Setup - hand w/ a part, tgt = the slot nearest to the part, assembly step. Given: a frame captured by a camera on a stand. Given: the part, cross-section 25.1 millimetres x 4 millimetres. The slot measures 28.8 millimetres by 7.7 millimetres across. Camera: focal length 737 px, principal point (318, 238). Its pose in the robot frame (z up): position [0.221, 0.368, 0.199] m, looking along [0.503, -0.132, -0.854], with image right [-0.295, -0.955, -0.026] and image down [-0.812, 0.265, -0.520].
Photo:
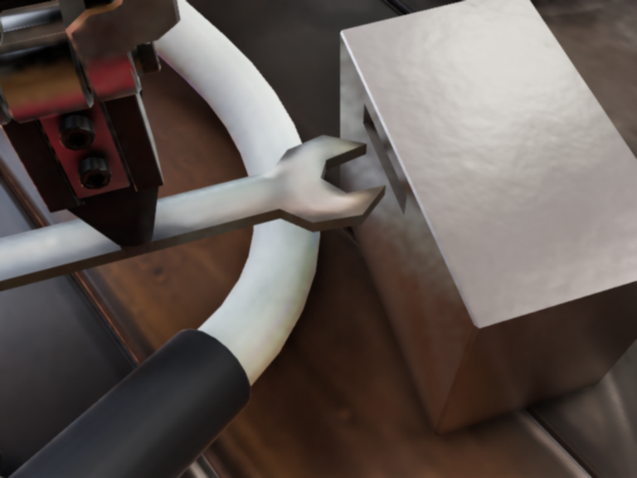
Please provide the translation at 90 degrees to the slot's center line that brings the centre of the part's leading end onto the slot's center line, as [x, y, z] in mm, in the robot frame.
[-0.1, 0.0, 4.0]
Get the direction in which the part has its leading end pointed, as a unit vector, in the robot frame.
[-0.01, -1.00, -0.03]
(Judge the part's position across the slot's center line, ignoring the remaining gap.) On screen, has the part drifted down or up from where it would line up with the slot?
Down
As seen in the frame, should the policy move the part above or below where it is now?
Above
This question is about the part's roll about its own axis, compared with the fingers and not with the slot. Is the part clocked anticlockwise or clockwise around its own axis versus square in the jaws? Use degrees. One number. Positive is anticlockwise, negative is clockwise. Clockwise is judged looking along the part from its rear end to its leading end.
0
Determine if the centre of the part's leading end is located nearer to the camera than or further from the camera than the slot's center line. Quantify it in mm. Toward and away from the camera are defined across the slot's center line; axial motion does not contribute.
further, 3.4 mm
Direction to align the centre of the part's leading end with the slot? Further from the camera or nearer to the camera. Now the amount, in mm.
nearer, 3.4 mm
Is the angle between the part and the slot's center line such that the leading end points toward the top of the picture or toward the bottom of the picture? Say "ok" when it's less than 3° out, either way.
ok
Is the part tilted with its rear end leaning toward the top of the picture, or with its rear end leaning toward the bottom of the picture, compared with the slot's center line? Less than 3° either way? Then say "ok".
ok
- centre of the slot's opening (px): (383, 157)
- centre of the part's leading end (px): (376, 169)
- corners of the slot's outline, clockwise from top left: (364, 102), (406, 196), (404, 215), (363, 123)
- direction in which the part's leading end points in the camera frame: [0.96, -0.25, 0.15]
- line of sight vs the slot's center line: 76°
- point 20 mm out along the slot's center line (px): (302, 179)
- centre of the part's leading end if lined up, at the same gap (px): (377, 159)
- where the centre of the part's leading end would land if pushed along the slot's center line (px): (382, 168)
